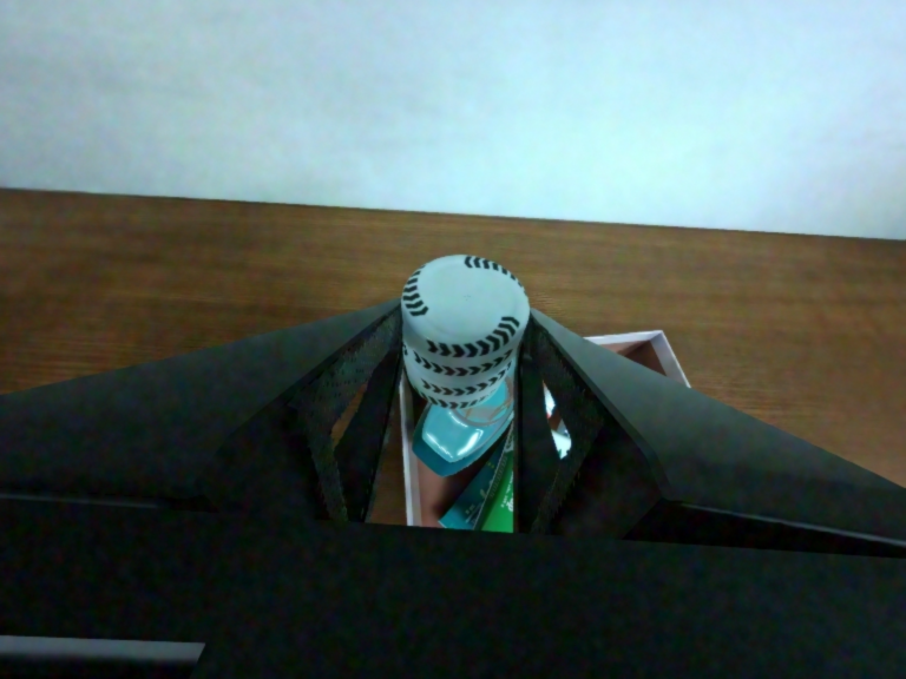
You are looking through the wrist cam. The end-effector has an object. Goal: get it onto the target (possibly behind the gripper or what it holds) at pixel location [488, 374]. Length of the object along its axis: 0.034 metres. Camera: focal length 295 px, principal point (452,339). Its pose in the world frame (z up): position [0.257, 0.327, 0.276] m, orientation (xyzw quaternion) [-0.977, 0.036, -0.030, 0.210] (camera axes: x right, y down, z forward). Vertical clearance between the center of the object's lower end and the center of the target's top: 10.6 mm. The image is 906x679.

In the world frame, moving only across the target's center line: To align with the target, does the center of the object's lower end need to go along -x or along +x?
+x
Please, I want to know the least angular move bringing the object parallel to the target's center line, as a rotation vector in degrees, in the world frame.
[9, -2, 0]
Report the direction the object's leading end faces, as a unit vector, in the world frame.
[-0.04, -0.15, -0.99]
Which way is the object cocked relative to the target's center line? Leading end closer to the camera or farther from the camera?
closer
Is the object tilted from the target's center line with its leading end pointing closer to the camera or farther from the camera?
closer
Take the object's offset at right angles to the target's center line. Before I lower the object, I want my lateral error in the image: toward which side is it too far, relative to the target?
The left.
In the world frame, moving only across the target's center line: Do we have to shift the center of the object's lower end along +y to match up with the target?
no
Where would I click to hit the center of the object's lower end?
(455,363)
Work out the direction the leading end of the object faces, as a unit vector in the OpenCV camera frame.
[-0.07, 0.54, 0.84]
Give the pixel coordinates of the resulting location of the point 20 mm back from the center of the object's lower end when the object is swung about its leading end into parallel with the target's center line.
(459,338)
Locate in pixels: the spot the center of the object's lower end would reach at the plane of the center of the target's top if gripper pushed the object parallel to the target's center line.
(453,373)
